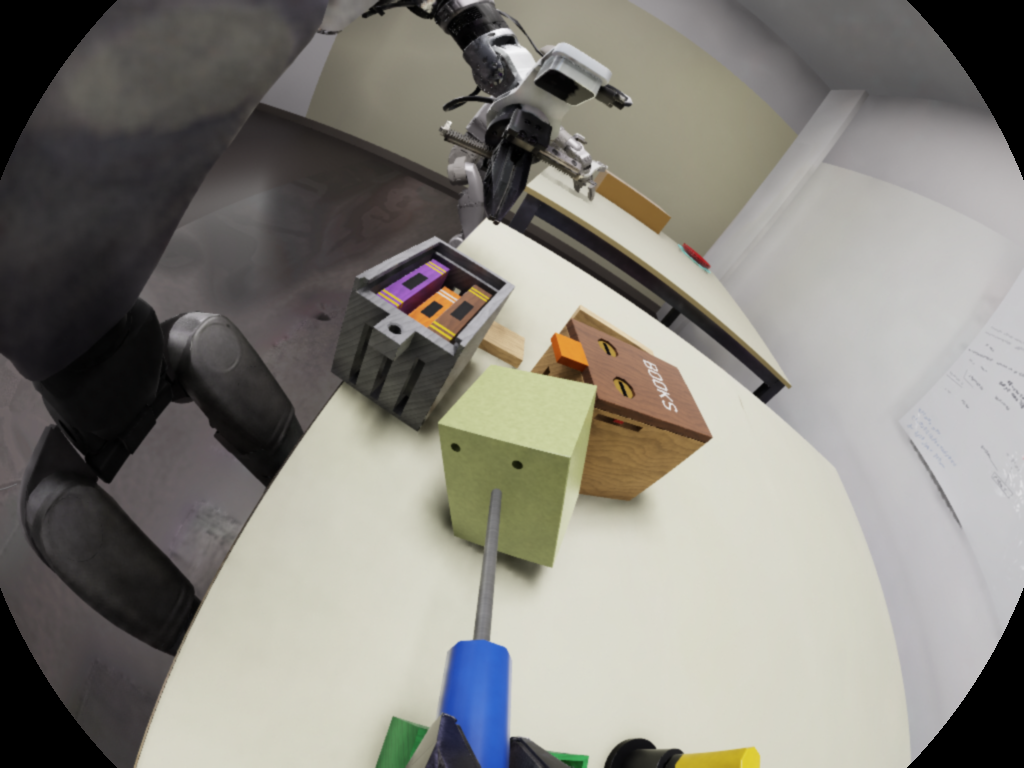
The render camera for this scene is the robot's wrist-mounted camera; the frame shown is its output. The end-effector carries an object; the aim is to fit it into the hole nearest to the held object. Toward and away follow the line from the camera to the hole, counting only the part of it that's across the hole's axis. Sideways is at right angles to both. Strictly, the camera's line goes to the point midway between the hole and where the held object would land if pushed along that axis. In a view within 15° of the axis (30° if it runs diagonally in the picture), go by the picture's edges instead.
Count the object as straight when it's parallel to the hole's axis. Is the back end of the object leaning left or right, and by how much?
Right, 13°

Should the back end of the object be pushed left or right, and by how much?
Left, 13°

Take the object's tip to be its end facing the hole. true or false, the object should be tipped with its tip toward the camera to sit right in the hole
true

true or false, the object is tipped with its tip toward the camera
false

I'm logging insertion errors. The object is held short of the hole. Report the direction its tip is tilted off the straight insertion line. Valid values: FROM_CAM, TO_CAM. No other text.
FROM_CAM

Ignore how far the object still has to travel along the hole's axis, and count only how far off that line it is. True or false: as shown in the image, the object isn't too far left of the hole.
False

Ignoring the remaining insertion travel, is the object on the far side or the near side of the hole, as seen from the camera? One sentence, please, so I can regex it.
It is on the far side.
